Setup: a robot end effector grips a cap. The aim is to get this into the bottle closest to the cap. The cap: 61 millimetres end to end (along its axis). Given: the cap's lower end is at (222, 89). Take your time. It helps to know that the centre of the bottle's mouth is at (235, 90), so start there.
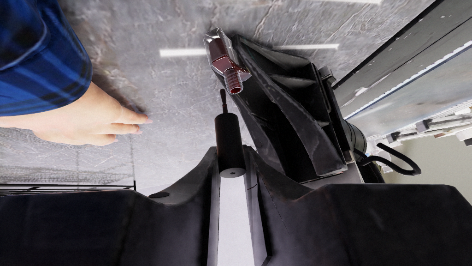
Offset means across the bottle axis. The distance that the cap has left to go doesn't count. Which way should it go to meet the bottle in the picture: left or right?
Right

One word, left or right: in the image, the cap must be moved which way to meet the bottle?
right

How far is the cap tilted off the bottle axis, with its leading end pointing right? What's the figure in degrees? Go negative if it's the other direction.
4.0

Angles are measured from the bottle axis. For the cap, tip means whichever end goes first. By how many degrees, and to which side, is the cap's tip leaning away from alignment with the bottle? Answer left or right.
4.0 degrees, right

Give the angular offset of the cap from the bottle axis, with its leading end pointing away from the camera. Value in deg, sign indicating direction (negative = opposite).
14.2

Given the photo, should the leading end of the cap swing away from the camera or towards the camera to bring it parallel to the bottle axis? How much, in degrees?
Towards, 14.2 degrees

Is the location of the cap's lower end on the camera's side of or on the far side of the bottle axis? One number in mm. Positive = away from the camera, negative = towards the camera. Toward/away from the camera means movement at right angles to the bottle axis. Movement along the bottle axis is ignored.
-7.8

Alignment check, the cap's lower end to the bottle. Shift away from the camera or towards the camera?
Away
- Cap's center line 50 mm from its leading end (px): (230, 155)
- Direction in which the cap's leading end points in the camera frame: [-0.12, -0.85, 0.52]
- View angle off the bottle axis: 62.6 degrees
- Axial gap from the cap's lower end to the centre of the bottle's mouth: 1.3 mm
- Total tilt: 14.7 degrees
